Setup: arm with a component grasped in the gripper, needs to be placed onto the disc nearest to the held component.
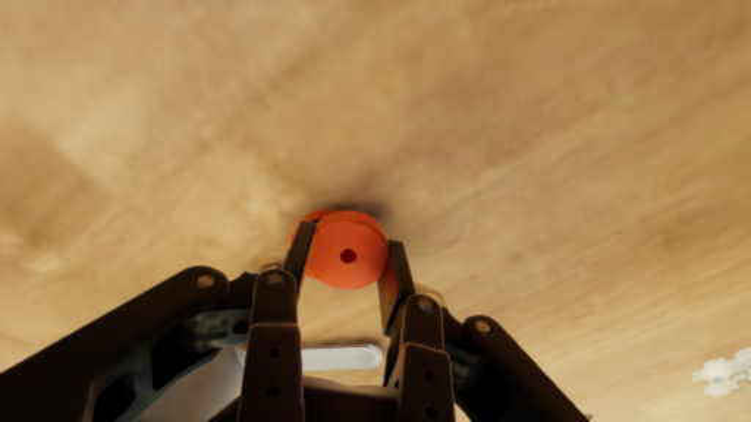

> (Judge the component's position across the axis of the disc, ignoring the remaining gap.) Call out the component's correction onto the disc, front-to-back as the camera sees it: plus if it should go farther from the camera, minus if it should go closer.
+7.5 mm
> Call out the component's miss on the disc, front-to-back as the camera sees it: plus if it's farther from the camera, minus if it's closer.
-7.5 mm
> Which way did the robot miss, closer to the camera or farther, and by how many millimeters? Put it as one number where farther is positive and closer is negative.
-7.5 mm
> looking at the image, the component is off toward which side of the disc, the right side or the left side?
the right side
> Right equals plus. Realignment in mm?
-9.8 mm
